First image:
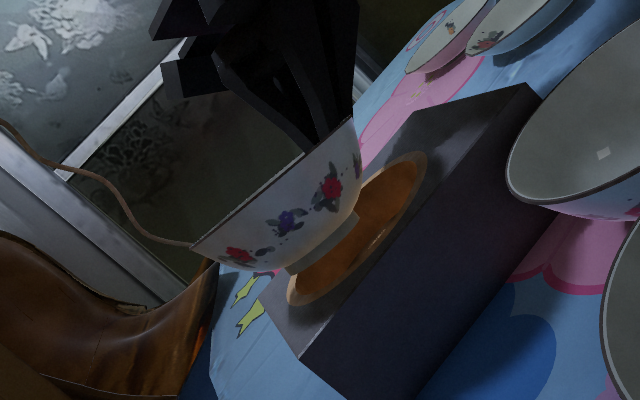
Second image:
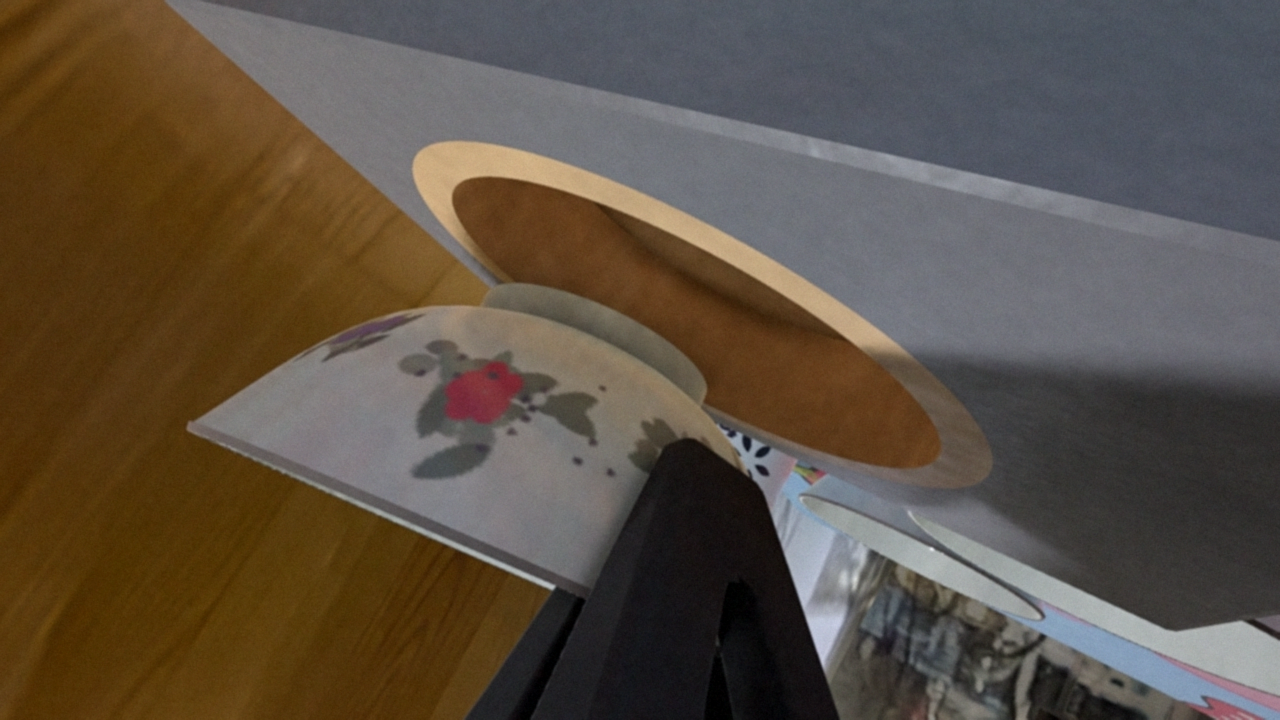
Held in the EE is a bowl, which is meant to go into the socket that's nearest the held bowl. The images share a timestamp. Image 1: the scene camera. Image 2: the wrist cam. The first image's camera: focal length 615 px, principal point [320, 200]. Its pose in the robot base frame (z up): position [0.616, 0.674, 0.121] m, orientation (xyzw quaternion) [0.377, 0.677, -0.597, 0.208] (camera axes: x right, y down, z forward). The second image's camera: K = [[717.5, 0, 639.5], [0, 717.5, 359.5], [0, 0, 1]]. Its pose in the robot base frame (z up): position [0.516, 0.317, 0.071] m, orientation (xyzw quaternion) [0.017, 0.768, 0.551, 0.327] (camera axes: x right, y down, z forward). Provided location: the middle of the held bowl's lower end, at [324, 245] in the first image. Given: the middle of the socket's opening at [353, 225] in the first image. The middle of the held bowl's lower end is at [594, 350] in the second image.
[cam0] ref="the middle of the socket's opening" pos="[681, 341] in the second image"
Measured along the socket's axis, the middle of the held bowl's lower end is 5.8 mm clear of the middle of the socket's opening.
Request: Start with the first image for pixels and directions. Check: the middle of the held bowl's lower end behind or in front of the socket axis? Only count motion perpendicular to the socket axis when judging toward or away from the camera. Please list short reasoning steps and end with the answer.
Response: The first image: leading end at [324, 245], socket at [353, 225]
The second image: leading end at [594, 350], socket at [681, 341]
Let g be the gap along the axis, d the offset away from the first image's camera, and s the offset downward in the first image
s ≈ 15.3 mm
In the first image it looks 3.7 mm out along the axis: 0.96 g + 0.27 d - 0.01 s = 3.7
In the second image it looks 8.3 mm out along the axis: 0.97 g - 0.21 d + 0.08 s = 8.3
Solving: g = 5.9 mm, d = -6.6 mm
So: In front
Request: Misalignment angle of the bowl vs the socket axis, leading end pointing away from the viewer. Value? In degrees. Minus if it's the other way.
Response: -6
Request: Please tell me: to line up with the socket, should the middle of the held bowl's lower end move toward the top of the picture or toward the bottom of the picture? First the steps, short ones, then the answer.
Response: Leading end at [324, 245], socket at [353, 225]
Gap along the axis ≈ 5.8 mm
Pushed straight in, it lands at [334, 254]
Its miss has a component of 34.2 px toward the bottom of the picture
Scale that way ≈ 2.23 px/mm
Offset = 34.2 / 2.23 = 15.3 mm
So: Up
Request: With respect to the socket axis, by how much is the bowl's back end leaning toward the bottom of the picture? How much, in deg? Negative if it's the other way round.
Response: -9
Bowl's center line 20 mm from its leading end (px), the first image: [295, 210]
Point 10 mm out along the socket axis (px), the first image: [337, 211]
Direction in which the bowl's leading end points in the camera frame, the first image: [0.64, 0.77, 0.09]
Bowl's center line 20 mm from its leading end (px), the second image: [544, 459]
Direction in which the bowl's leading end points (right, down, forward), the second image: [0.37, -0.87, 0.33]
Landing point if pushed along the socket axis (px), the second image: [611, 321]
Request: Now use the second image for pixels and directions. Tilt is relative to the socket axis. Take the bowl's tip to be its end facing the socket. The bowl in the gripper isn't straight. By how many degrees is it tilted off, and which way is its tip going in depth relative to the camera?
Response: 9°, tip away from the camera
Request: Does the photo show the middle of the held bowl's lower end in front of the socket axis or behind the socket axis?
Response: Behind
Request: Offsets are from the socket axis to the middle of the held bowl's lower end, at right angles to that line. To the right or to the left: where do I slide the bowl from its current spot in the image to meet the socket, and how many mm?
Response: To the right, 11.3 mm
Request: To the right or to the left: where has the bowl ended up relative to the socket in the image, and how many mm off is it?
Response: To the left, 11.3 mm
